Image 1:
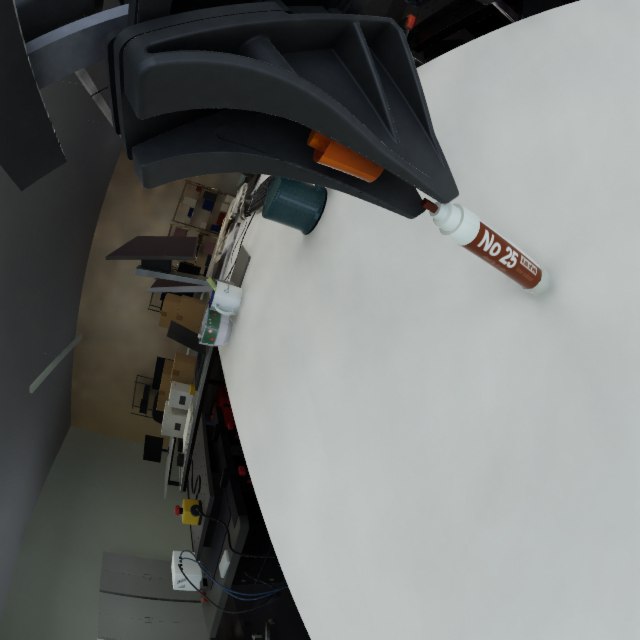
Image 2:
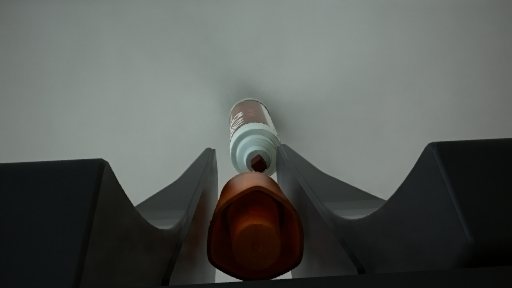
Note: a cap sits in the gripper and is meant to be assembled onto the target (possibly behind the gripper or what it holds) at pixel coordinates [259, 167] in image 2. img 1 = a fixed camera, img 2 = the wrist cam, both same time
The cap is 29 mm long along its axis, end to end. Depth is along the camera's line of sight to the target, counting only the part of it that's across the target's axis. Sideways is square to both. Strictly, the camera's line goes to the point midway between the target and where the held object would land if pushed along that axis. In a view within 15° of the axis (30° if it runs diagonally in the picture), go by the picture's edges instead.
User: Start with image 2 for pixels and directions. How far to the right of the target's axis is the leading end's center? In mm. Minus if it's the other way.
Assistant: -3.1
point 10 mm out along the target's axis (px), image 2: (260, 175)
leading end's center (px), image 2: (251, 202)
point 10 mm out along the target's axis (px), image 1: (406, 192)
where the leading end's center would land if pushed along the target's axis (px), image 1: (428, 195)
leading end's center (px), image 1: (377, 165)
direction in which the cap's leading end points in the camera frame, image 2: [-0.04, -0.18, 0.98]
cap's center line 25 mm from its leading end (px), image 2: (255, 239)
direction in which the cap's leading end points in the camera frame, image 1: [0.88, 0.24, 0.42]

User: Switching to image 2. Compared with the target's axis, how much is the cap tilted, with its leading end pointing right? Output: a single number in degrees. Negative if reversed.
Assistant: 0

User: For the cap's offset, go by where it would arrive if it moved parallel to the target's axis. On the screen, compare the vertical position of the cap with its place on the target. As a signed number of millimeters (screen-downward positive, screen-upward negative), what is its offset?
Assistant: +2.1 mm

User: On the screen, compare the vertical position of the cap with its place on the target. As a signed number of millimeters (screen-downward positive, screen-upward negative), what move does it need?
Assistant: -2.1 mm
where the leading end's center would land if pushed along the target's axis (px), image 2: (248, 174)
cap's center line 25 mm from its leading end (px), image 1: (321, 137)

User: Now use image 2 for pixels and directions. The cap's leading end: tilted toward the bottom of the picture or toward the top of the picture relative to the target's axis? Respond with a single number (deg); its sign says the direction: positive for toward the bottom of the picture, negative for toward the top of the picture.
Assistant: 0
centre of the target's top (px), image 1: (423, 202)
